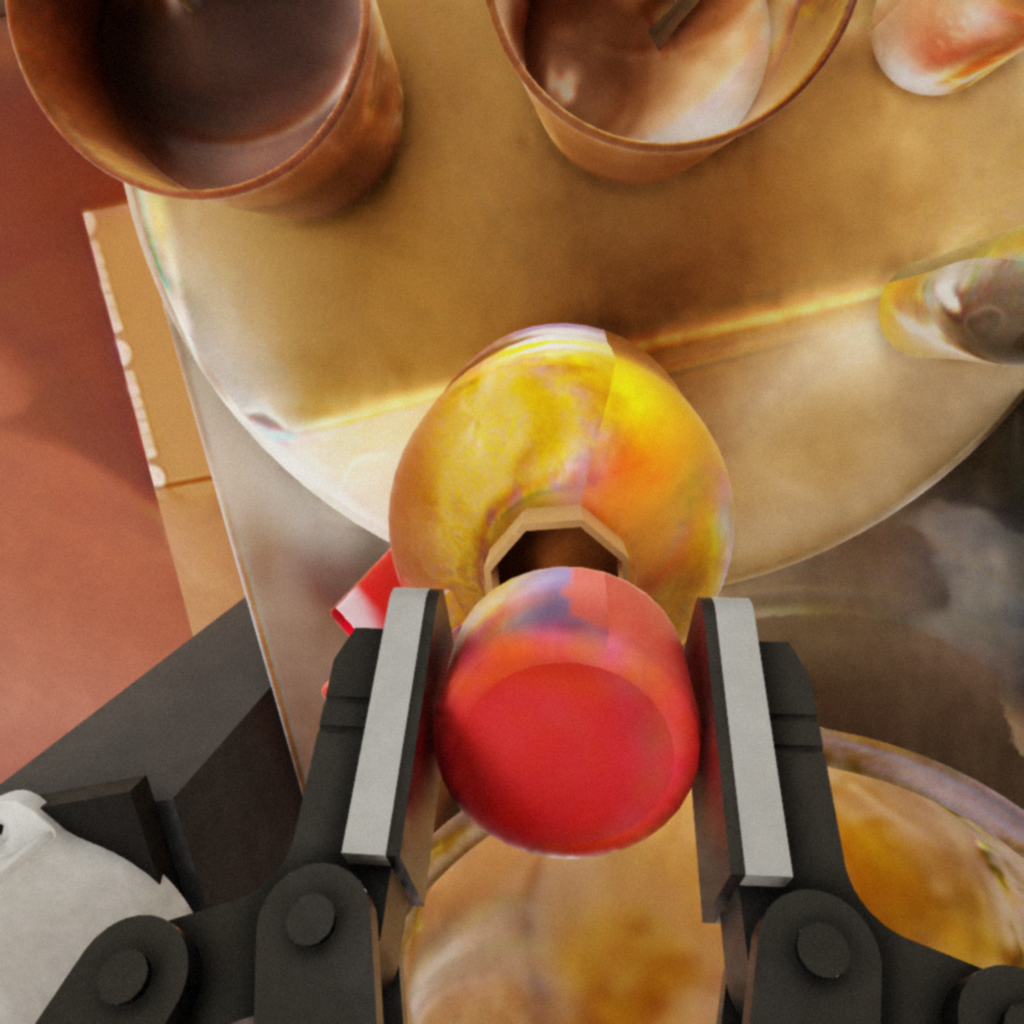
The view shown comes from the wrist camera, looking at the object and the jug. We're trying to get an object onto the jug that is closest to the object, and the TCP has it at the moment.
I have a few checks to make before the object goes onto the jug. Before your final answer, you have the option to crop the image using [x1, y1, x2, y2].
[300, 410, 790, 900]
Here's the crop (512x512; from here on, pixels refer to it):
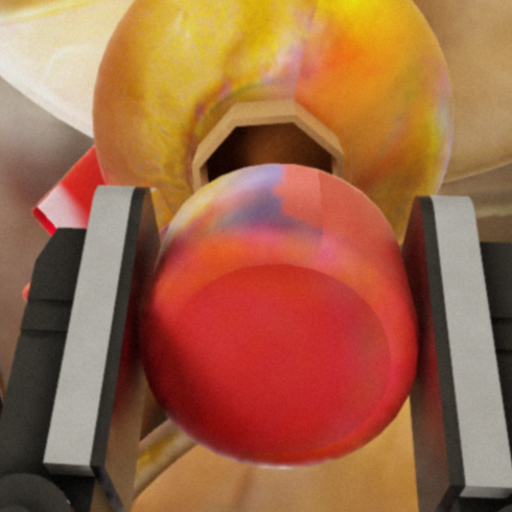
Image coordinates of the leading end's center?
[279, 272]
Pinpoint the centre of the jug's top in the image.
[270, 191]
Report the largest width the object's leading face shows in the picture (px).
243 px
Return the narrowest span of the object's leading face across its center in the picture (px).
212 px
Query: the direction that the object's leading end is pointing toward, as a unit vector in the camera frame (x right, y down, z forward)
[0.07, -0.33, 0.94]
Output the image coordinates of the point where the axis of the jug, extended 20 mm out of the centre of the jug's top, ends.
[269, 225]
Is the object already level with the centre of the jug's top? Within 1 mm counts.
No
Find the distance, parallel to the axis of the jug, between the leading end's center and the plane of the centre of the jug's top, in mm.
34 mm
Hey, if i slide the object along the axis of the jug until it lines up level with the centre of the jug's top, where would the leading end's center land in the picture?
[278, 203]
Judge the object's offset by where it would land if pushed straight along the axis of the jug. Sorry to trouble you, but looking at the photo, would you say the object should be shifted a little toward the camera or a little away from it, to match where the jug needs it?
toward
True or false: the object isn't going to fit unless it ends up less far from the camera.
True
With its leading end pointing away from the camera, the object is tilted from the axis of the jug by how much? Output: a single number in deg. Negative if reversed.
-9
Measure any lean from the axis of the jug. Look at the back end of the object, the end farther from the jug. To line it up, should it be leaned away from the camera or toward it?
Toward it
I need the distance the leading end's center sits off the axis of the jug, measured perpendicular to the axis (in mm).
3 mm
